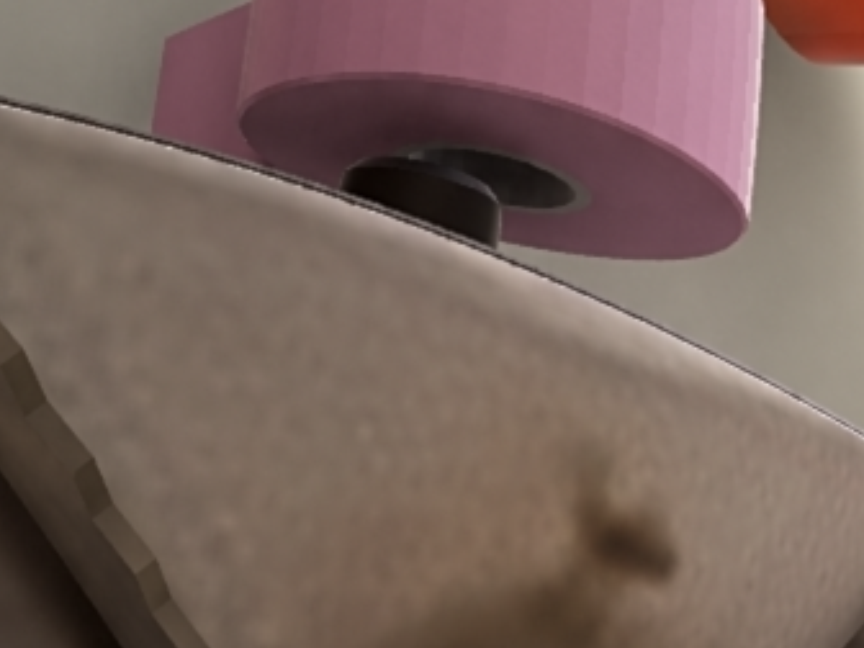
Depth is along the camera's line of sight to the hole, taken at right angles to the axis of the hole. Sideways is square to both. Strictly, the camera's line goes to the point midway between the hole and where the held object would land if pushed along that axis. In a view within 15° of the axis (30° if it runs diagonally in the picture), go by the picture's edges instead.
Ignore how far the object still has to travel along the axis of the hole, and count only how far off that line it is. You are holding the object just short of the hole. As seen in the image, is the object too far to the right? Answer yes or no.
No
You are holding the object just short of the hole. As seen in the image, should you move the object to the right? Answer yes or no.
Yes
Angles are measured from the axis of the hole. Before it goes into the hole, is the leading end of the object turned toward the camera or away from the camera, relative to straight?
toward
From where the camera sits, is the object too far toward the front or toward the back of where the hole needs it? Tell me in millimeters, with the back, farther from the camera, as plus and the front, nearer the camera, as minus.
-8.7 mm
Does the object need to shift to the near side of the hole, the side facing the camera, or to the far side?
far
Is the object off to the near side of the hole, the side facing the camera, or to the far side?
near
